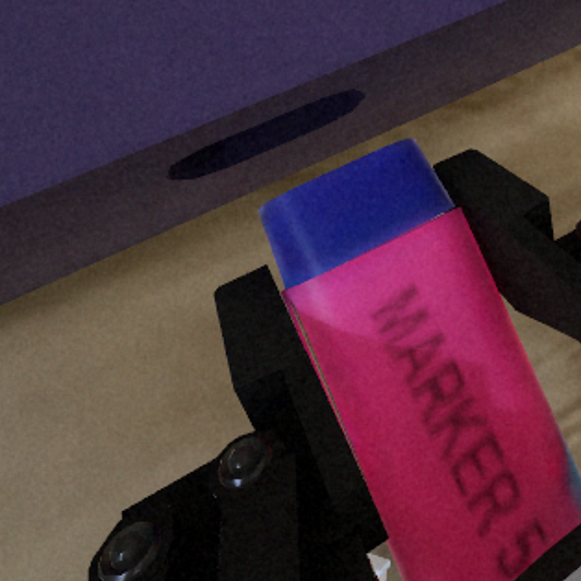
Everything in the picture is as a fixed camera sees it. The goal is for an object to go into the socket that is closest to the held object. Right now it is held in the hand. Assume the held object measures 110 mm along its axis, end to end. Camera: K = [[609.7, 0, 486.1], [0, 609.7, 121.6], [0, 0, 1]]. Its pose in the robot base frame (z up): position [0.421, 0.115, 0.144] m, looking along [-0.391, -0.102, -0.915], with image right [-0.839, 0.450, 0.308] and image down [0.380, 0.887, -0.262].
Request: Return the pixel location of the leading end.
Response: (339, 173)
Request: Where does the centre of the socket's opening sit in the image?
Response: (271, 135)
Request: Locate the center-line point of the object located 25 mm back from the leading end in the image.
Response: (418, 340)
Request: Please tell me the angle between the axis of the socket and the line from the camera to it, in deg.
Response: 77
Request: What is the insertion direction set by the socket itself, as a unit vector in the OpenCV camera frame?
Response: [-0.45, -0.89, 0.10]
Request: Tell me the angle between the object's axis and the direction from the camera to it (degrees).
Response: 83
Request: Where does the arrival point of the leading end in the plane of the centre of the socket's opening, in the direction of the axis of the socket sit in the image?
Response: (309, 110)
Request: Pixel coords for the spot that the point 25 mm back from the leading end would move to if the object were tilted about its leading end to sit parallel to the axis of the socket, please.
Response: (418, 340)
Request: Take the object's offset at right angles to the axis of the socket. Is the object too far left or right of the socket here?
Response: right
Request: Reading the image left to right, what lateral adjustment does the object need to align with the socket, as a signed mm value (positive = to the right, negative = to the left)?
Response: -6 mm
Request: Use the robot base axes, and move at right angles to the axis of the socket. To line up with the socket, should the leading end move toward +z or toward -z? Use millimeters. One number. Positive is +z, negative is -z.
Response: -6
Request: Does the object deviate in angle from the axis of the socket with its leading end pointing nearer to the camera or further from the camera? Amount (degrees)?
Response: 0°
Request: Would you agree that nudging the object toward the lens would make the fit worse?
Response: Yes
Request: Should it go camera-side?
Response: No.
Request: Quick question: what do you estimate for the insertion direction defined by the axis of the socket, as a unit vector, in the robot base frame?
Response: [0.00, -1.00, 0.00]
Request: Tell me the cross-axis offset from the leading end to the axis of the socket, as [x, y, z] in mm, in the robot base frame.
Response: [5.5, 0.0, -5.6]
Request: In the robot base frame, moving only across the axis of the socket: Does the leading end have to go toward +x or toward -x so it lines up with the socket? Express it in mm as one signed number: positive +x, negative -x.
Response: 5
